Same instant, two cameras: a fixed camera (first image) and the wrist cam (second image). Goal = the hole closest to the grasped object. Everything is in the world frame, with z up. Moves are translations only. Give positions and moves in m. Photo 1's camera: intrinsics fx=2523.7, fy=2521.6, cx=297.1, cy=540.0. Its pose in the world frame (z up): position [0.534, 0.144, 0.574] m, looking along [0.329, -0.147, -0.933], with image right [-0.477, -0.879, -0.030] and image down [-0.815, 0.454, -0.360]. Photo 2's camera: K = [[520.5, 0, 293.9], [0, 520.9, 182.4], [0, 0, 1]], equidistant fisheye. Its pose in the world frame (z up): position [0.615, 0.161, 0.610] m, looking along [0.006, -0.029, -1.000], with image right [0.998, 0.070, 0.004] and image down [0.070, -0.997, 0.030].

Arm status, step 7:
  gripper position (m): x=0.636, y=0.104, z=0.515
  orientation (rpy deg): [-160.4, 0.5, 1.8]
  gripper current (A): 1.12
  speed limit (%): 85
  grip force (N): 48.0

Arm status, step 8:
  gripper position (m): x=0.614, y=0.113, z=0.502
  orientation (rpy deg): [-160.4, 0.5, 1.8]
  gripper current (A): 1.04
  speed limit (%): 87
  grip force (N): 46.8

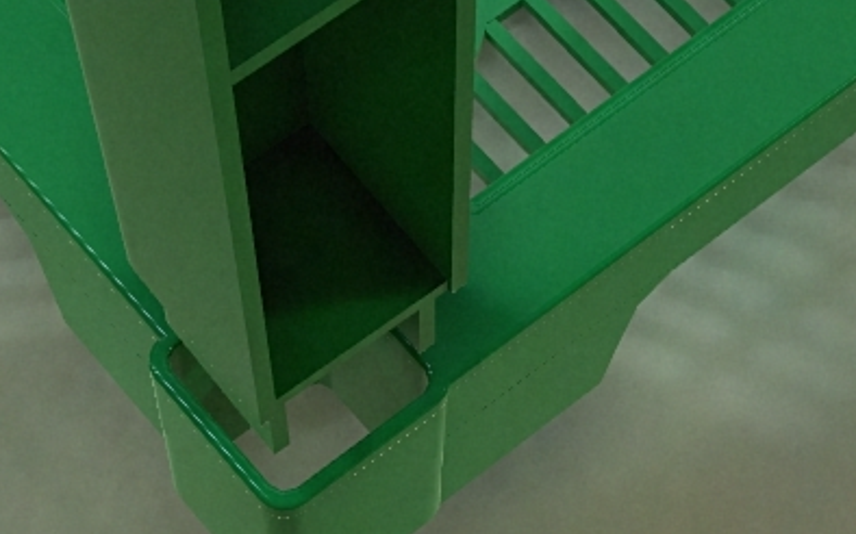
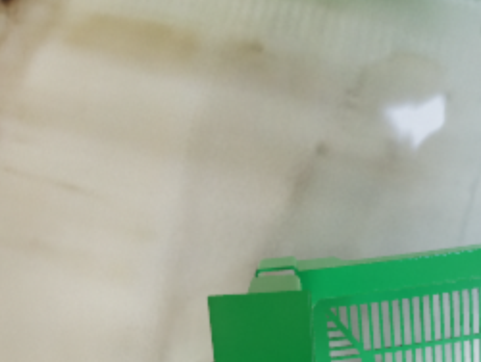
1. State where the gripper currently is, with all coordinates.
x=0.614, y=0.113, z=0.502
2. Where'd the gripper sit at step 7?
x=0.636, y=0.104, z=0.515
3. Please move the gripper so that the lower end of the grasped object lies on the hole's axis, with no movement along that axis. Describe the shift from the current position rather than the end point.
x=0.000, y=0.000, z=0.000
